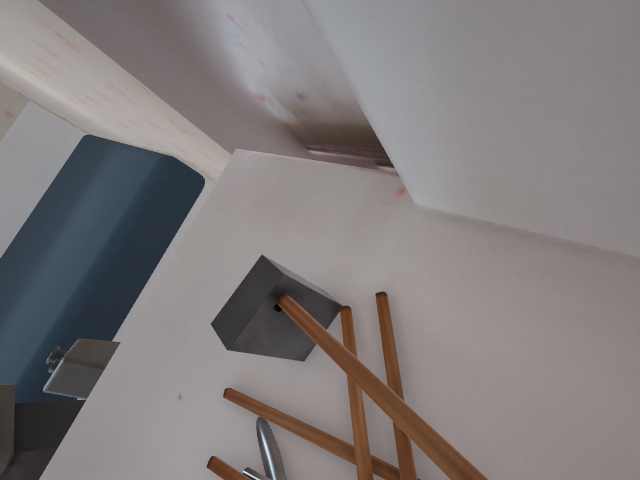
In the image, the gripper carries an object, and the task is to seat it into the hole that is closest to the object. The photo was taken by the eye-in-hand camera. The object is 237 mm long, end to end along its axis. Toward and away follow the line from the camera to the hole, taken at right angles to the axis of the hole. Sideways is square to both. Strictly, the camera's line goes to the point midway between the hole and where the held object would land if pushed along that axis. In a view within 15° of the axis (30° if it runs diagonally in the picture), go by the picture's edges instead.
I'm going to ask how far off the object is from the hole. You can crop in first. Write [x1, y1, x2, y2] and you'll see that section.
[230, 250, 330, 350]
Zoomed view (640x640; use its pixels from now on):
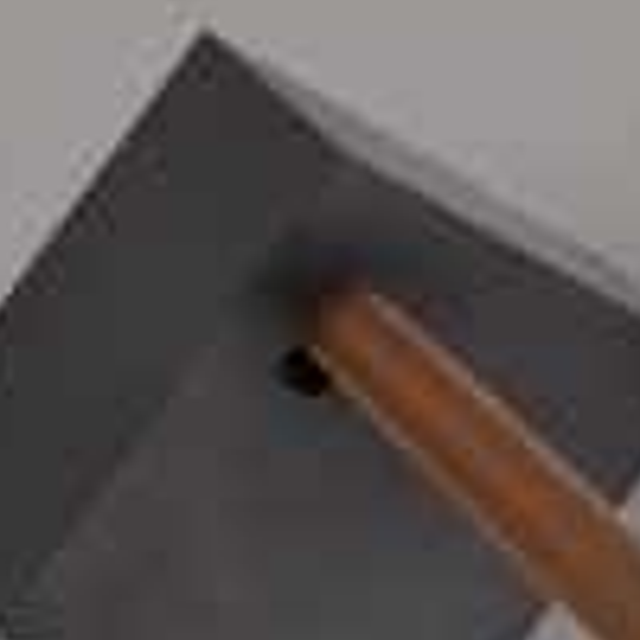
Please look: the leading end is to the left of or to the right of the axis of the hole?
right
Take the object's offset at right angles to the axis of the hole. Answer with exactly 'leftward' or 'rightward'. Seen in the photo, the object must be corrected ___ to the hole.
leftward
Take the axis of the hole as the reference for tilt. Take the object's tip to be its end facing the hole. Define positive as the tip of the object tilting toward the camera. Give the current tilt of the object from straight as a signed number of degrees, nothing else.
-3.8
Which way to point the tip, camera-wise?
Toward the camera.
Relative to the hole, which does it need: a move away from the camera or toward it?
away
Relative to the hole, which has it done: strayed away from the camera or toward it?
toward
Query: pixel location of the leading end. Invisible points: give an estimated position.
(337, 314)
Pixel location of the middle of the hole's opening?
(322, 354)
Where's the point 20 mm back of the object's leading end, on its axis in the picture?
(464, 437)
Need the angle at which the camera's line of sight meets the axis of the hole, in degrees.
52.0
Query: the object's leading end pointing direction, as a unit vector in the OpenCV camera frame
[-0.63, -0.37, 0.69]
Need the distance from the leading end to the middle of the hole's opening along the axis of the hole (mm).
1.2
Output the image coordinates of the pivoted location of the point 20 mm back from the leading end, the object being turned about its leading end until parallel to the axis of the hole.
(468, 445)
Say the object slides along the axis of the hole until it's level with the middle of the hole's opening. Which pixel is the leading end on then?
(331, 308)
